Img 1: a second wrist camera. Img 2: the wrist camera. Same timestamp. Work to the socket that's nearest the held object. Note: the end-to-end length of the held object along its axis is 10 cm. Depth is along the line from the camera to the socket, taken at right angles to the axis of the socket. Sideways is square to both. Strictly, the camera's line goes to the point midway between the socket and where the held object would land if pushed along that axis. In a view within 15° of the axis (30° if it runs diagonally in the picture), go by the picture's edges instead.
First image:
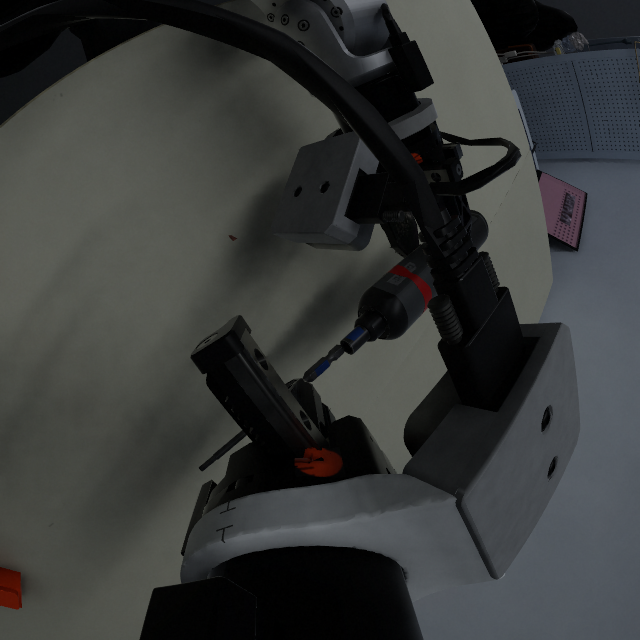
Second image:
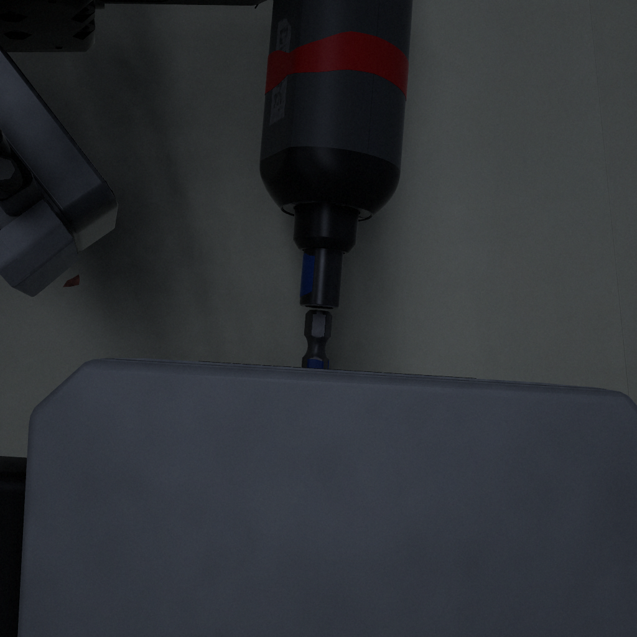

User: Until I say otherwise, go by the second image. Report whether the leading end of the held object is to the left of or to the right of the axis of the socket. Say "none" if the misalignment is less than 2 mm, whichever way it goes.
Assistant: none
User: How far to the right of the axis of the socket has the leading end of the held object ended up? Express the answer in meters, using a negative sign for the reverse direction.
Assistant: 0.0001
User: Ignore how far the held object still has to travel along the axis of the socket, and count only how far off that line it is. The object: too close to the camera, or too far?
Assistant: Too far
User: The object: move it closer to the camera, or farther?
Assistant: Closer
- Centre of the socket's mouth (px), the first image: (346, 347)
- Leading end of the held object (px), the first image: (341, 348)
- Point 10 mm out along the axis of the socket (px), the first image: (334, 358)
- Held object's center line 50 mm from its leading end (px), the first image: (275, 406)
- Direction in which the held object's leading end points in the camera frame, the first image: [0.69, -0.56, 0.45]
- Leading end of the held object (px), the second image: (319, 310)
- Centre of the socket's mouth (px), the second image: (319, 307)
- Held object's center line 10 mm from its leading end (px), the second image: (316, 348)
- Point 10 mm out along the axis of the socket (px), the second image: (316, 345)
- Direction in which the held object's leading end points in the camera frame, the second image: [0.08, -1.00, 0.03]
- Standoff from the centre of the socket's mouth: 0.0007 m
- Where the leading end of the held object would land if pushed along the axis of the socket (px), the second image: (319, 308)
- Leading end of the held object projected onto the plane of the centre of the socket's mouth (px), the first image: (341, 347)
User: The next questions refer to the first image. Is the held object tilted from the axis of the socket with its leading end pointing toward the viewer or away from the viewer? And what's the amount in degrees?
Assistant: Toward, 0.9°
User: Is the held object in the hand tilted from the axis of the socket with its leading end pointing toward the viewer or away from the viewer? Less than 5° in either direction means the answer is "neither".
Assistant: neither
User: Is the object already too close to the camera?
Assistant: No
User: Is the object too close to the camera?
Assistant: No.
